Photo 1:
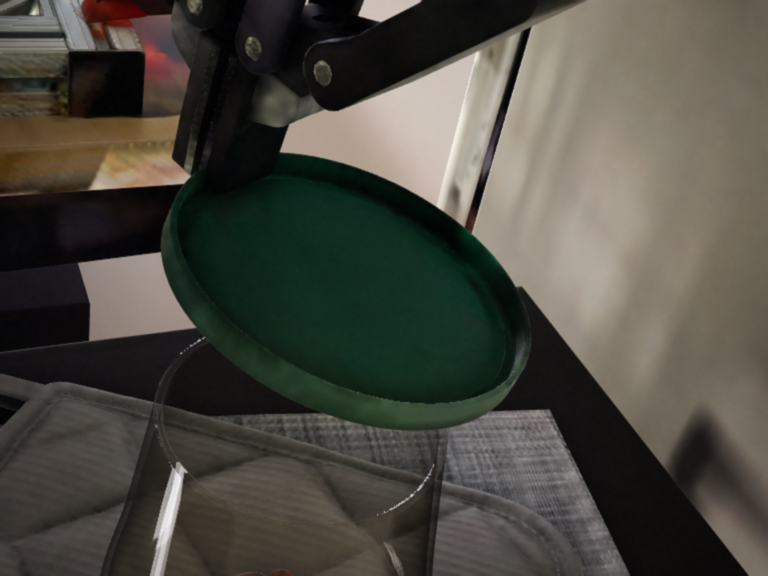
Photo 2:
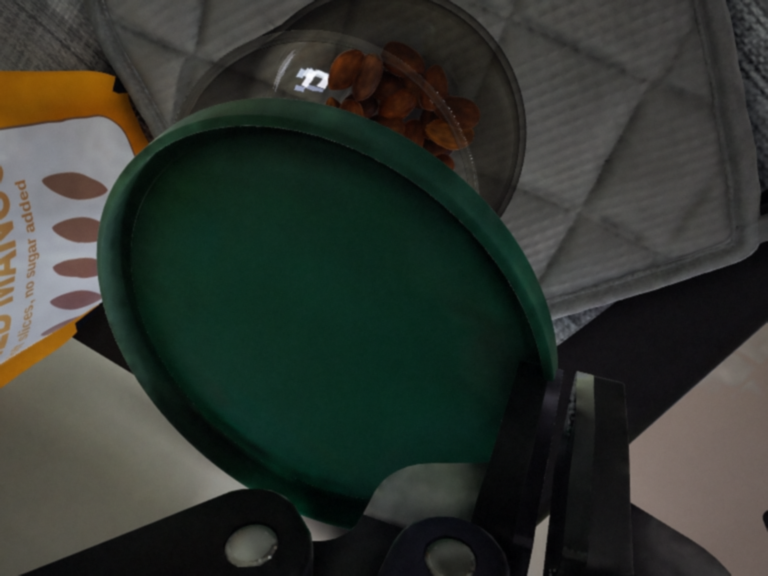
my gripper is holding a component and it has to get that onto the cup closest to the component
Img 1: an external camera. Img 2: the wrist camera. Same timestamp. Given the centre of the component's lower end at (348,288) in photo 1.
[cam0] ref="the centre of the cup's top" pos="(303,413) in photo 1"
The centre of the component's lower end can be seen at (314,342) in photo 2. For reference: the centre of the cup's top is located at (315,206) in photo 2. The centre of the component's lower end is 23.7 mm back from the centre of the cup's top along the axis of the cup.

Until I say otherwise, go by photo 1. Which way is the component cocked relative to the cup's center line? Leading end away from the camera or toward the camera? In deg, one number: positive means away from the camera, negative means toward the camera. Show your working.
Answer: Leading end at (348,288)
10 mm back along its center line: (364,256)
If it were straight, that would be at (355,254)
The difference has a component of 1.1 px away from the camera
At about 2.5 px/mm, that's 1.1 / 2.5 = 0.4 mm
Its back end leans asin(0.4 / 10) = 2° that way, so its leading end points toward the camera
Answer: -2
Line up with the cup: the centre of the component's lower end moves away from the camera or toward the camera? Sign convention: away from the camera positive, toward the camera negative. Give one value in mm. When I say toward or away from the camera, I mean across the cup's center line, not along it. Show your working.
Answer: Photo 1: leading end at (348,288), cup at (303,413)
Photo 2: leading end at (314,342), cup at (315,206)
Let g be the gap along the axis, d the offset away from photo 1's camera, and s the offset to the right in photo 1
s ≈ 4.4 mm
In photo 1 it looks 30.8 mm out along the axis: 0.72 g + 0.7 d - 0.01 s = 30.8
In photo 2 it looks 18.1 mm across the axis (down is positive): 0.97 d - 0.25 s = 18.1
Solving: g = 23.6 mm, d = 19.8 mm
Answer: -19.8
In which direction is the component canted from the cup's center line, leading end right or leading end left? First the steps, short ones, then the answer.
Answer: Leading end at (348,288)
10 mm back along its center line: (364,256)
If it were straight, that would be at (355,254)
The difference has a component of 9.5 px right
At about 4.32 px/mm, that's 9.5 / 4.32 = 2.2 mm
Its back end leans asin(2.2 / 10) = 13° that way, so its leading end points left
Answer: Left
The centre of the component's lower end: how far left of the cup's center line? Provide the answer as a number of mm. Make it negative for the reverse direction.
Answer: -4.4
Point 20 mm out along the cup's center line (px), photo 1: (316,349)
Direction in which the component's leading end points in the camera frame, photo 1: [-0.40, 0.74, 0.54]
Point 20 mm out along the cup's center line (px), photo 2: (283,237)
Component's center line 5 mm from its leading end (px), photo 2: (302,358)
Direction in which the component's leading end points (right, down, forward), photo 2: [0.35, -0.52, 0.78]
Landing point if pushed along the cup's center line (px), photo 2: (345,290)
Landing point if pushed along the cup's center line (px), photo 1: (332,361)
